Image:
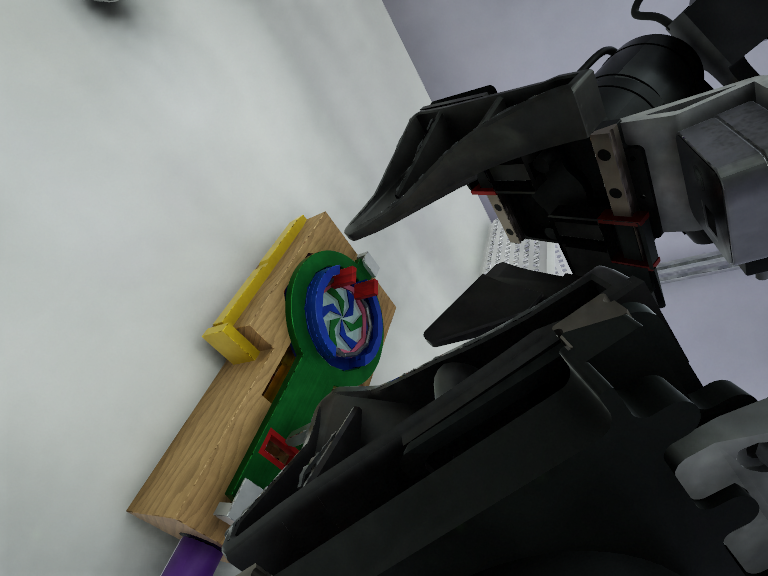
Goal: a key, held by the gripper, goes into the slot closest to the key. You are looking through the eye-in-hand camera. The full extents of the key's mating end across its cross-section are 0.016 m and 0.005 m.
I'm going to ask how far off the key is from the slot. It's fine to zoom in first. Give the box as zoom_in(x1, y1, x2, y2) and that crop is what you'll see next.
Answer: zoom_in(250, 410, 350, 510)
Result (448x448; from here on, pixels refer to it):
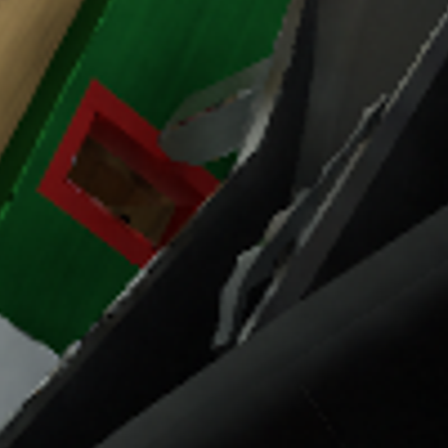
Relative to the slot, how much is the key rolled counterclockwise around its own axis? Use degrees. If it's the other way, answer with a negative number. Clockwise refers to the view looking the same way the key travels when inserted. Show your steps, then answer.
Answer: Across its leading end, its midline runs from [156, 130] to [247, 230]
Matched to the slot, that would run from [149, 146] to [254, 213]
So it's rolled about 16° clockwise
Answer: -16
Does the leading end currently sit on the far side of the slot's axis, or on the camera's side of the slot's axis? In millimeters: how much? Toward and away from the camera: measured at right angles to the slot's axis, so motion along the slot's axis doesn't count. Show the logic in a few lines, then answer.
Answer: Leading end at [202, 180], slot at [139, 191]
Gap along the axis ≈ 6.5 mm
Pushed straight in, it lands at [158, 181]
Its miss has a component of 18.2 px away from the camera
Scale that way ≈ 7.43 px/mm
Offset = 18.2 / 7.43 = 2.4 mm
Answer: 2.4 mm to the far side
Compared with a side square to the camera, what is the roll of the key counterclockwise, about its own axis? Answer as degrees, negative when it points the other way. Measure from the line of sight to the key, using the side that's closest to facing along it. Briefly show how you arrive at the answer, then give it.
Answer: Across its leading end, its midline runs from [156, 130] to [247, 230]
Square to the camera, that would run from [178, 112] to [226, 250]
So it's rolled about 28° counterclockwise
Answer: 28
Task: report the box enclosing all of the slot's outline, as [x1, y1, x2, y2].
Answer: [68, 117, 206, 263]
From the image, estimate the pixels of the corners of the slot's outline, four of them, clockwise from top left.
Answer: [98, 117], [206, 203], [180, 263], [68, 178]
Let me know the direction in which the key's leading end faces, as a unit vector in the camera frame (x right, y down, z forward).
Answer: [-0.75, 0.48, 0.46]
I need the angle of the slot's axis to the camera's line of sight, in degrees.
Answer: 41
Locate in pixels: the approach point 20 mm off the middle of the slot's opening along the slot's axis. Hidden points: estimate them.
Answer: [280, 189]
